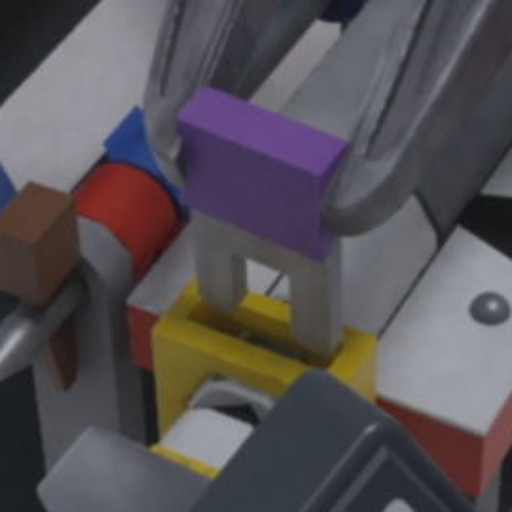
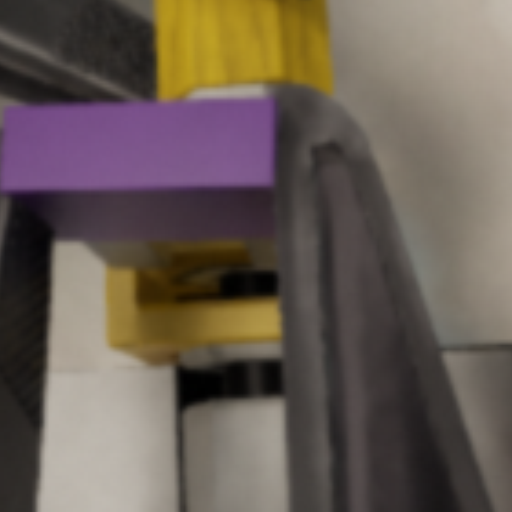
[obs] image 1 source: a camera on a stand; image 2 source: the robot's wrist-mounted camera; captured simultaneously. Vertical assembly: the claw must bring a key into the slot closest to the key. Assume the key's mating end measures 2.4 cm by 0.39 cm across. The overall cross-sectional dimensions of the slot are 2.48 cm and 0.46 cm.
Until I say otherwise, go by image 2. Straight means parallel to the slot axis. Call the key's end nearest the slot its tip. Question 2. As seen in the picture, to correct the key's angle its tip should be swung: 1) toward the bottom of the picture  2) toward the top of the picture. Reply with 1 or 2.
2
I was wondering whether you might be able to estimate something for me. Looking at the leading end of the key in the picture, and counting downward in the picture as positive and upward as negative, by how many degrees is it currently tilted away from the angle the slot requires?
+4°
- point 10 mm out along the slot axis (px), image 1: (263, 285)
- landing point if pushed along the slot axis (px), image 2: (223, 262)
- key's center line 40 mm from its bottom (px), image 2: (141, 153)
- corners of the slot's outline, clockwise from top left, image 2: (135, 256), (347, 242), (350, 297), (136, 310)
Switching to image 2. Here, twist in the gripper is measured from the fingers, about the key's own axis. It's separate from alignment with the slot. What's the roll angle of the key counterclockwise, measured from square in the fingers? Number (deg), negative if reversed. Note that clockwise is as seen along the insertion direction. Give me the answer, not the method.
-6
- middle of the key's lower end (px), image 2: (219, 258)
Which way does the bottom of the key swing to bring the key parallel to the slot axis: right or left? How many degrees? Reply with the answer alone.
left, 1°
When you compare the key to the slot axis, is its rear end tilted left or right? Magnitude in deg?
left, 1°
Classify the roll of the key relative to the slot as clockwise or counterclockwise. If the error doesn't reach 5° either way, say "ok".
ok
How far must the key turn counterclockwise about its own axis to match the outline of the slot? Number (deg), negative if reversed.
+3
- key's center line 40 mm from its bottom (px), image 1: (261, 141)
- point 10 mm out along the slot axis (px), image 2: (228, 262)
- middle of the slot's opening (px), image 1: (264, 331)
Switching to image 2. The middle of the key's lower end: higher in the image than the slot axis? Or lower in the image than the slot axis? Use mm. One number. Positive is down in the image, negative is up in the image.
-1.7
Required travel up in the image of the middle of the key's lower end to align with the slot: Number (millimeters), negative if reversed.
-1.7
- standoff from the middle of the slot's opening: 3.4 mm
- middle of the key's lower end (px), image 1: (269, 327)
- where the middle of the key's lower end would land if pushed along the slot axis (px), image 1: (270, 343)
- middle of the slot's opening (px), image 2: (240, 276)
